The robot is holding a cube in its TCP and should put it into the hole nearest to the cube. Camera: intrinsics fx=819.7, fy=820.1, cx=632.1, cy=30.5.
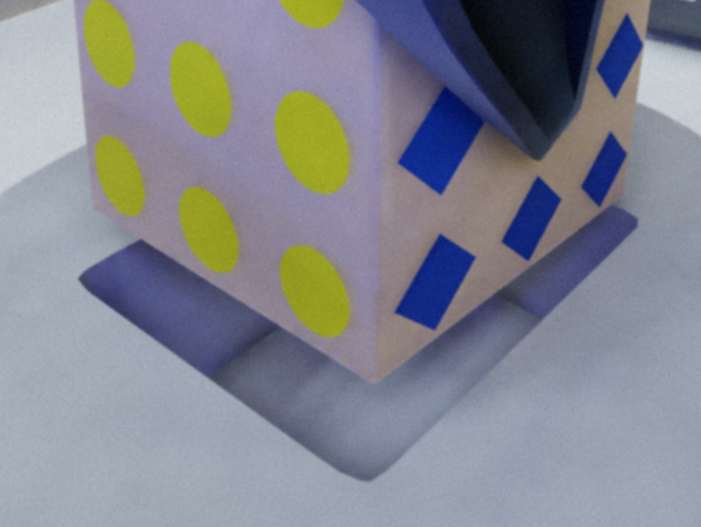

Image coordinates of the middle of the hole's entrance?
(380, 245)
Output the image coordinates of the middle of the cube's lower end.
(380, 206)
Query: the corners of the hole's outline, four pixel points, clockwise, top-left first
(67, 277), (387, 110), (647, 217), (367, 493)
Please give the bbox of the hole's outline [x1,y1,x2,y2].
[67, 110, 647, 493]
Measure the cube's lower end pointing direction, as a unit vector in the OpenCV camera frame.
[-0.12, 0.94, 0.33]
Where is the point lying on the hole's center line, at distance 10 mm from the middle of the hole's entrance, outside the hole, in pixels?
(376, 190)
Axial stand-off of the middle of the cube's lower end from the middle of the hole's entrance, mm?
4 mm
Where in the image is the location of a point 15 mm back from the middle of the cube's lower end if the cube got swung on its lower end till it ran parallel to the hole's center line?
(373, 123)
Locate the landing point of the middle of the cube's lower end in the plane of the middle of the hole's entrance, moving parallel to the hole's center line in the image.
(382, 227)
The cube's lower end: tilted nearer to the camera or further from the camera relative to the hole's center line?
nearer
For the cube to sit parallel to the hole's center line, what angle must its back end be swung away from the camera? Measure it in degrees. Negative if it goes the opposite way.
-3
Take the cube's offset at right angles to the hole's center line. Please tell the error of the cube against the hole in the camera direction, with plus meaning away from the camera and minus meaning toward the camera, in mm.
+4 mm
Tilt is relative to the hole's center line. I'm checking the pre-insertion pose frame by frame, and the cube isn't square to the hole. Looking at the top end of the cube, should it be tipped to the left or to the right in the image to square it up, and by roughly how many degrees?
To the left, about 5°
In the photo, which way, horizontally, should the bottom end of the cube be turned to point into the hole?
Right
